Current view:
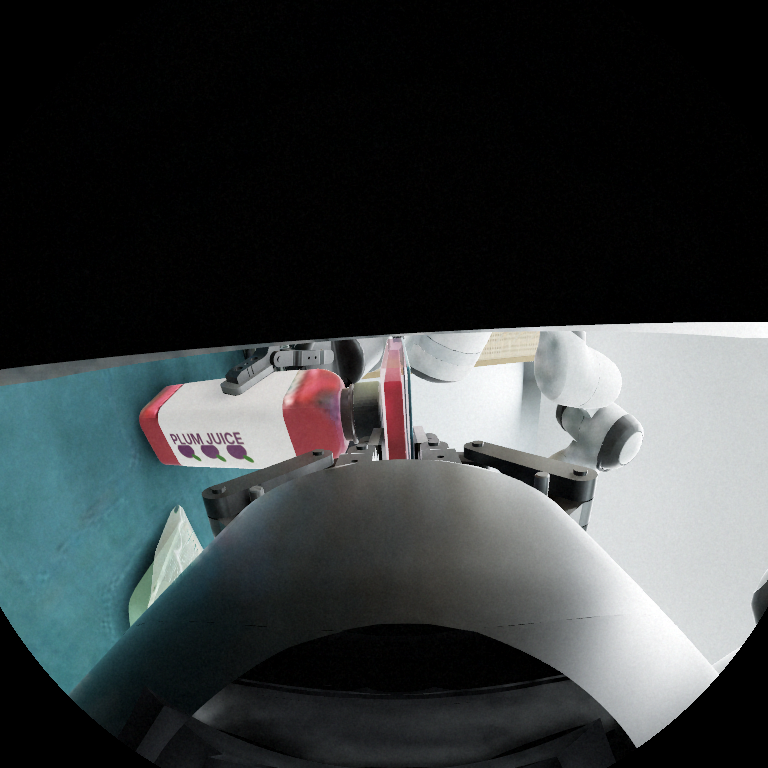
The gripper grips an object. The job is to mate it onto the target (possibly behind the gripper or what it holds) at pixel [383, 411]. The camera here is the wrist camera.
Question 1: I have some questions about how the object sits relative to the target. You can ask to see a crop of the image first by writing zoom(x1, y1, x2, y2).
zoom(260, 270, 530, 540)
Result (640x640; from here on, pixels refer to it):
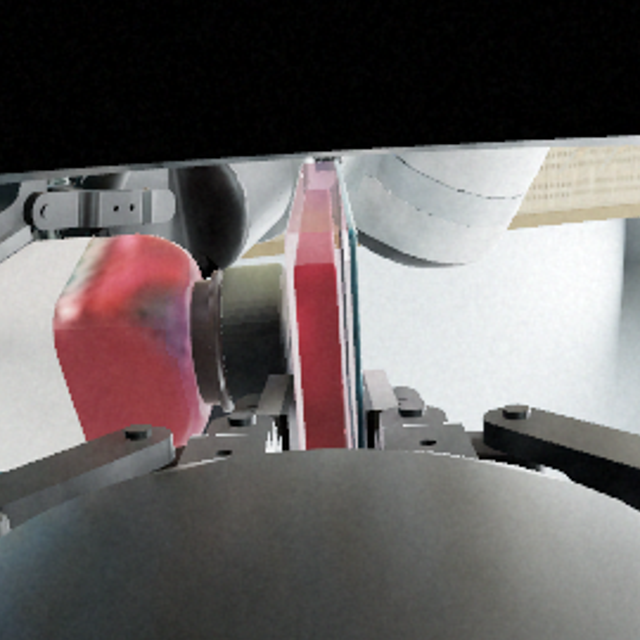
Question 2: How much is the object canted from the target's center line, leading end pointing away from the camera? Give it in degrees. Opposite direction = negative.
0.3
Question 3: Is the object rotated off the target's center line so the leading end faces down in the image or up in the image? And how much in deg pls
1.3° up
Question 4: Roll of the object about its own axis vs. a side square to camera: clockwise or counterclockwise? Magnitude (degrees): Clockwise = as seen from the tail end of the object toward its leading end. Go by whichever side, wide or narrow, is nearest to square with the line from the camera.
19.7° counterclockwise
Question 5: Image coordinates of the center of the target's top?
(291, 335)
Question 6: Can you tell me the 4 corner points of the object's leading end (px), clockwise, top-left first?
(301, 162), (315, 383), (310, 599), (283, 235)
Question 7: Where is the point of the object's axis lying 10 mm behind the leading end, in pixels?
(339, 334)
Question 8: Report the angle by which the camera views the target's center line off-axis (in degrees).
86.9
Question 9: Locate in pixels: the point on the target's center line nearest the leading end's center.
(305, 334)
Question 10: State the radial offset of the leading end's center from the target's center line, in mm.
0
